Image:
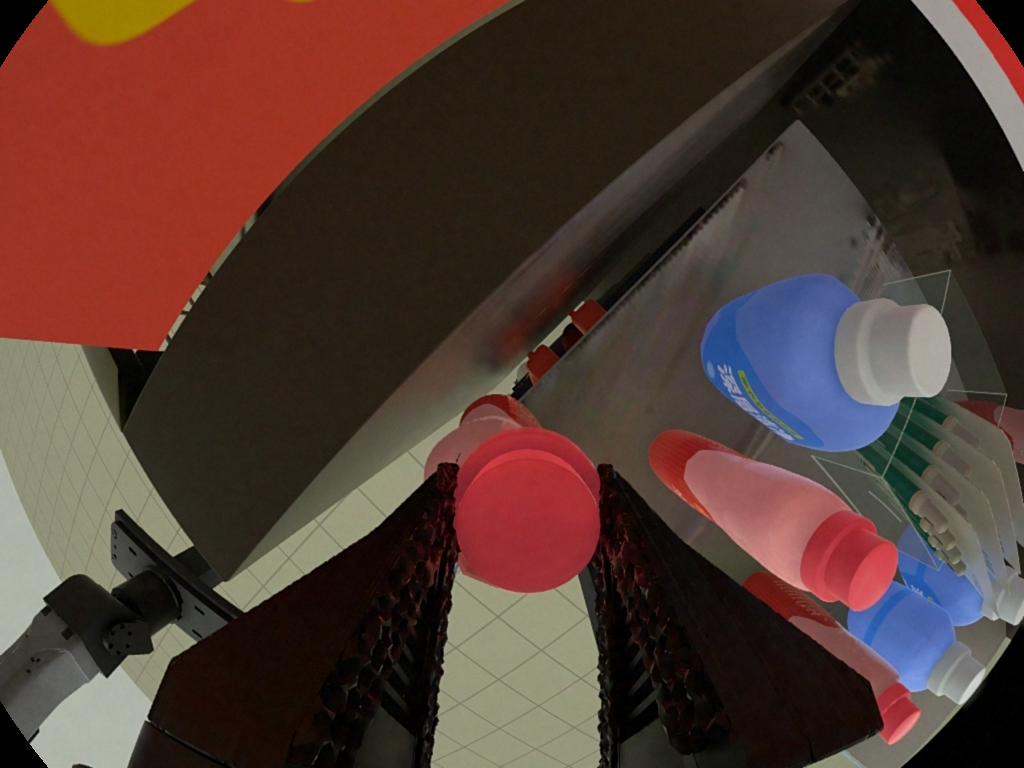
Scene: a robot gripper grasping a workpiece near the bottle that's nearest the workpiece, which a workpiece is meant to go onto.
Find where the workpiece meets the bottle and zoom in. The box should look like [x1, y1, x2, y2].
[350, 290, 770, 710]
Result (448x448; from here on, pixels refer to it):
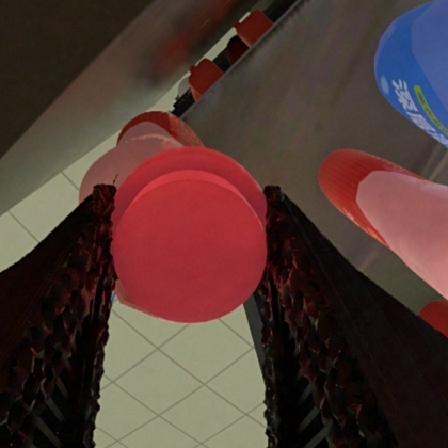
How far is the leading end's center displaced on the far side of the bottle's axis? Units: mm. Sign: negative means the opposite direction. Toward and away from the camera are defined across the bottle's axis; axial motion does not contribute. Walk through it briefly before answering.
Leading end at (189, 222), bottle at (158, 271)
Gap along the axis ≈ 13.2 mm
Pushed straight on, it lands at (188, 207)
Its miss has a component of 65.8 px closer to the camera
Scale that way ≈ 3.42 px/mm
Offset = 65.8 / 3.42 = 19.2 mm
Final answer: -19.2
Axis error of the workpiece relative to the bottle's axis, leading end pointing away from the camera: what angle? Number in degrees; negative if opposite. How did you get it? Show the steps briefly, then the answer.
If it were straight, the workpiece would be seen about 18° from end-on
It's seen about 13° from end-on
Its rear end leans 18 - 13 = 5° closer to the camera, so its leading end points farther from the camera
Final answer: +5
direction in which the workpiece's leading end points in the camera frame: [0.03, 0.05, 1.00]
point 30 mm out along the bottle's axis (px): (151, 326)
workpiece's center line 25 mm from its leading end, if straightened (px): (191, 264)
